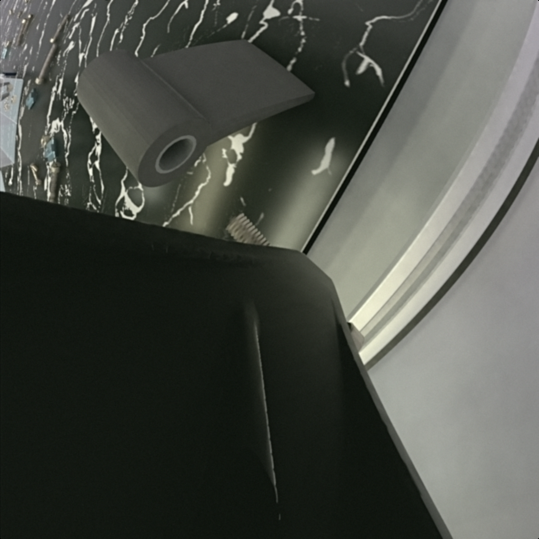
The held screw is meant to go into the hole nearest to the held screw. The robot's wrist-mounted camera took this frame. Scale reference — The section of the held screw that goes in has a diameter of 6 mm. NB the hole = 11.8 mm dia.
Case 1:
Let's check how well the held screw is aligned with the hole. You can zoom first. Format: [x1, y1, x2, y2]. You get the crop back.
[140, 90, 320, 270]
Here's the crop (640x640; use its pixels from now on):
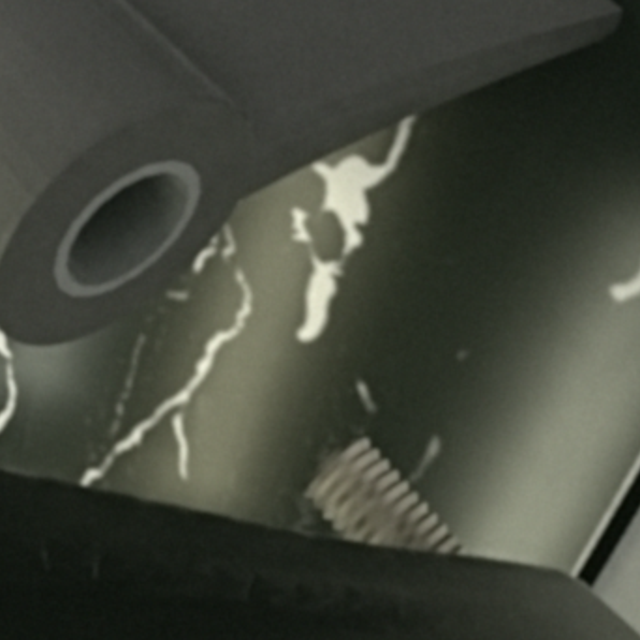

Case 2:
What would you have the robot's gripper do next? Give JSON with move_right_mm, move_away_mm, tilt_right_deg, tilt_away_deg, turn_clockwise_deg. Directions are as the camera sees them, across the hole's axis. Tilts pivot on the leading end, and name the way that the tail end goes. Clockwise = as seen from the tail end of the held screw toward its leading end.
{"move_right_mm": 0.2, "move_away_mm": 1.5, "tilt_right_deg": -1, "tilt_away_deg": -1, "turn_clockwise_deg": 0}
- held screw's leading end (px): (331, 462)
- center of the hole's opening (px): (128, 230)
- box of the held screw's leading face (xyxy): [299, 433, 363, 491]
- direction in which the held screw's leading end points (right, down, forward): [-0.67, -0.74, -0.05]
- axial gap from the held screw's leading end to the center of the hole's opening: 26 mm
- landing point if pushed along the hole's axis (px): (120, 225)
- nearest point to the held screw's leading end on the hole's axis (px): (335, 463)
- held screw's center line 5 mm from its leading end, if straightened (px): (377, 514)
